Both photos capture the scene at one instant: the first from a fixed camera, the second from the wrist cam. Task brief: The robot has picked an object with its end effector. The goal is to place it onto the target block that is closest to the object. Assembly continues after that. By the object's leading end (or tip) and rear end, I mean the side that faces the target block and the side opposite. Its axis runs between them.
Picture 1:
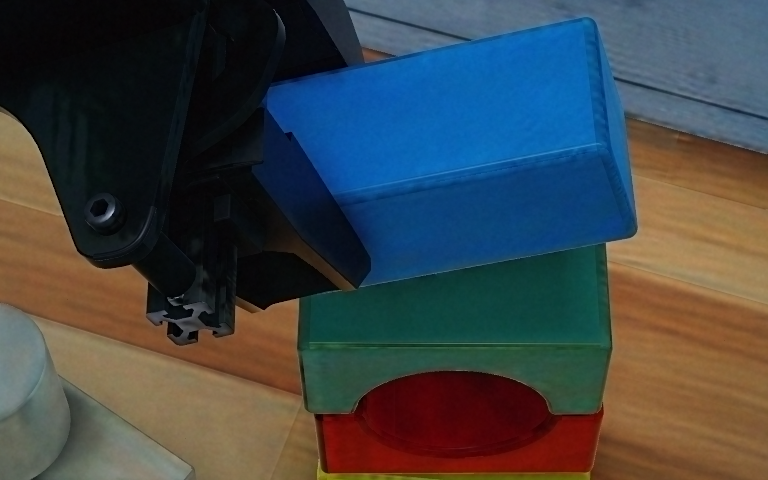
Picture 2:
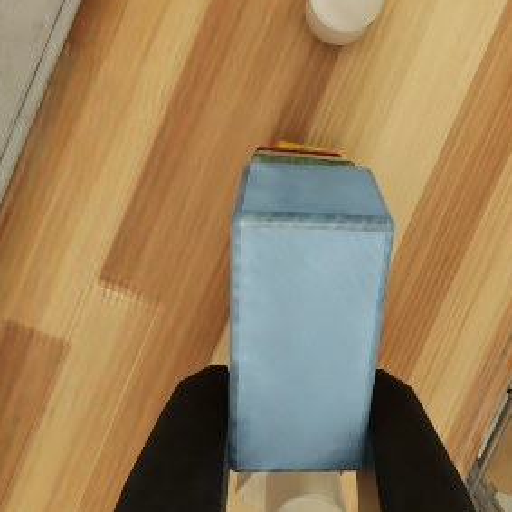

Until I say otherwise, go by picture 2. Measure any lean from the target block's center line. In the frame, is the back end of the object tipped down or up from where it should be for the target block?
down
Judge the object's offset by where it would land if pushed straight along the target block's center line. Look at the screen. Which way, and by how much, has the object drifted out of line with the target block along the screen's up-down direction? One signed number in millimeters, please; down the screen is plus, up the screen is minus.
-2 mm
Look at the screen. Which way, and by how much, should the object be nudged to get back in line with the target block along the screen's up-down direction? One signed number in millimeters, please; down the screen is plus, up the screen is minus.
+2 mm
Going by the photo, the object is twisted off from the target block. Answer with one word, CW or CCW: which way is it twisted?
CCW
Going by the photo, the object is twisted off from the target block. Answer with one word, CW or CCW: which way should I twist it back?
CW
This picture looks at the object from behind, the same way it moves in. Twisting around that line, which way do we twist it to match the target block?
Clockwise.
